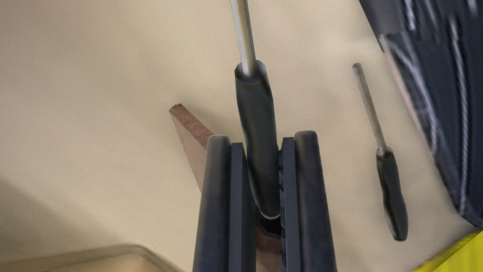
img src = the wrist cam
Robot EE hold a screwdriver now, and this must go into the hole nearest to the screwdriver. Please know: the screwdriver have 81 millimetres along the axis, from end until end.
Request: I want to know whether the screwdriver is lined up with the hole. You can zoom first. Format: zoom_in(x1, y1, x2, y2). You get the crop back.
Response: zoom_in(170, 90, 350, 270)
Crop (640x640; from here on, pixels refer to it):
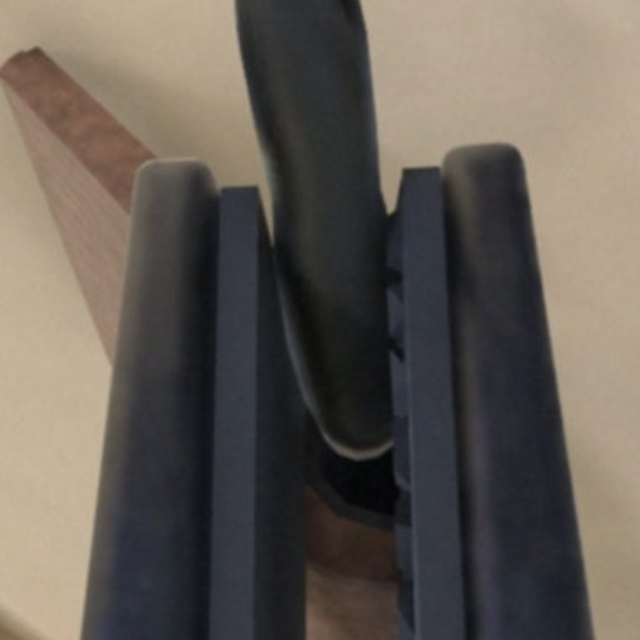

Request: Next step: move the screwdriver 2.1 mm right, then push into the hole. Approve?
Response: Not yet. Swing the screwdriver's tail end 6° away from the camera, pivoting on its leading end. Then make that move, and push it straight in.

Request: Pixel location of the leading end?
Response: (361, 424)

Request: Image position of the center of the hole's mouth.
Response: (398, 438)

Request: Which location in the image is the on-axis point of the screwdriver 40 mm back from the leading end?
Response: (299, 28)

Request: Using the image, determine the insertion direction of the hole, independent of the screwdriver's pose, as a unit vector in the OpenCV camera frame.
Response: [0.15, 0.64, 0.75]

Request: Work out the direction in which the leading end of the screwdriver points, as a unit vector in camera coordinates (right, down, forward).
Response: [0.12, 0.57, 0.82]

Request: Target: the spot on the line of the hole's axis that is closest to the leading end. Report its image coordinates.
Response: (394, 415)

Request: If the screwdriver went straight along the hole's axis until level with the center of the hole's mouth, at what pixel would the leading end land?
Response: (366, 447)
